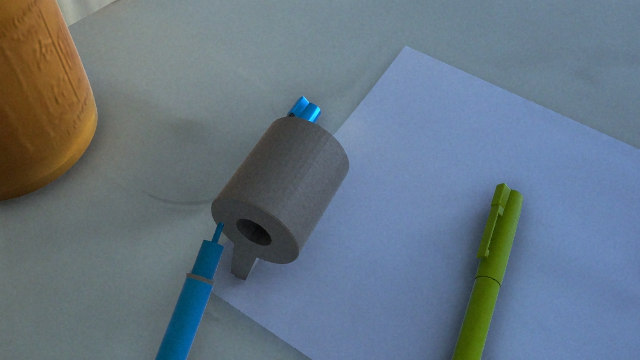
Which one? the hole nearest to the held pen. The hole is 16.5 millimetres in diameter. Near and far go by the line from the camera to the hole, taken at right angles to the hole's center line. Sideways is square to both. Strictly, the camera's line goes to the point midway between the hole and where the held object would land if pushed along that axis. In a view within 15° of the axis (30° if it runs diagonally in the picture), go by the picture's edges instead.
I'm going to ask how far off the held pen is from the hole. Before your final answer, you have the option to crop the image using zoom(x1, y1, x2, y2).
zoom(90, 150, 300, 360)
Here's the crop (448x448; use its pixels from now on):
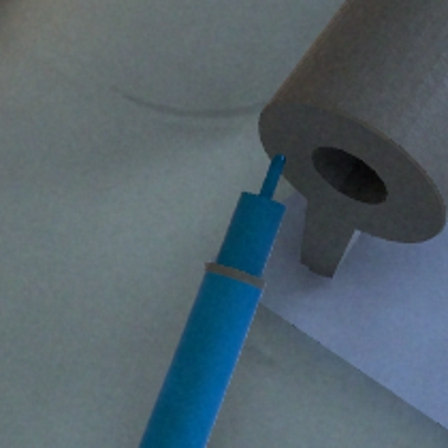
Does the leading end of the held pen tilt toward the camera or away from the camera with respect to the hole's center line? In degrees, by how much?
15° toward
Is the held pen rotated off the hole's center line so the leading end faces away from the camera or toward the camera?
toward
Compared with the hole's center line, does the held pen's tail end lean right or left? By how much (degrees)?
15° right
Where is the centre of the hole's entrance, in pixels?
(349, 175)
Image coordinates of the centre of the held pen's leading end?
(281, 154)
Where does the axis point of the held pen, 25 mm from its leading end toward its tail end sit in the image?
(233, 281)
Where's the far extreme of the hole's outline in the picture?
(337, 190)
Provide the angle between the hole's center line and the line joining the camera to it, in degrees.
64
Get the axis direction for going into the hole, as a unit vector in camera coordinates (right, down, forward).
[0.44, -0.70, 0.55]
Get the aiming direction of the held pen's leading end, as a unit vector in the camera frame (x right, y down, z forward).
[0.30, -0.91, 0.30]
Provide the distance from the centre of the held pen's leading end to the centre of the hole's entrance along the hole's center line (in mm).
3
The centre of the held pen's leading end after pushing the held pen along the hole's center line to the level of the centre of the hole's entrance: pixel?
(289, 142)
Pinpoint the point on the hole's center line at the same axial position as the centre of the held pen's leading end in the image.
(341, 187)
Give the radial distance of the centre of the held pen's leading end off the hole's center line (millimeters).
13
